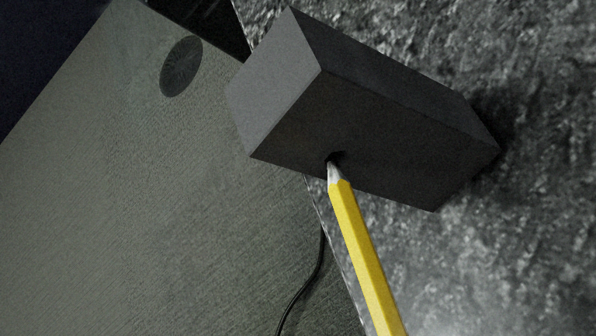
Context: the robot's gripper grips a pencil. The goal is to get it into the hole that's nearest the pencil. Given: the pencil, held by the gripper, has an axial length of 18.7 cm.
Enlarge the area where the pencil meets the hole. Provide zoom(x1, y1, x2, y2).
zoom(290, 130, 400, 240)
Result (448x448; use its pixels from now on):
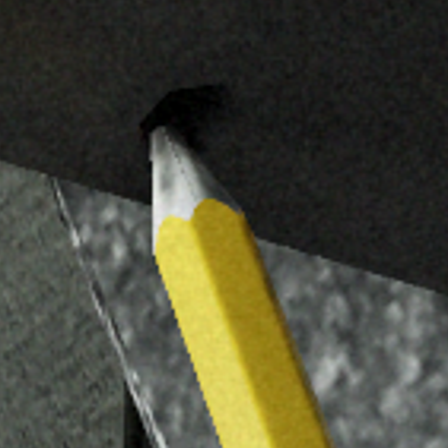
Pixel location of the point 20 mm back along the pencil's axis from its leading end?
(238, 336)
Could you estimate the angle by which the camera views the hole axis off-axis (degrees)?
51.9 degrees
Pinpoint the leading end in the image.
(162, 130)
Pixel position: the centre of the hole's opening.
(189, 121)
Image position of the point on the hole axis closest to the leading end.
(194, 132)
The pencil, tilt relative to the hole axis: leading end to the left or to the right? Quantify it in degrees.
Right, 3.7 degrees
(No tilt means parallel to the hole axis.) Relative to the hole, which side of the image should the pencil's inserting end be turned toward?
Left
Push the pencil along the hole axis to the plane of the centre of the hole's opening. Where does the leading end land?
(157, 119)
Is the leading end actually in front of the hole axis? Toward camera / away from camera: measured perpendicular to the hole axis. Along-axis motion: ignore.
Yes
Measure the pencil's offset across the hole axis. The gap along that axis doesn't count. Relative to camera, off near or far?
Near
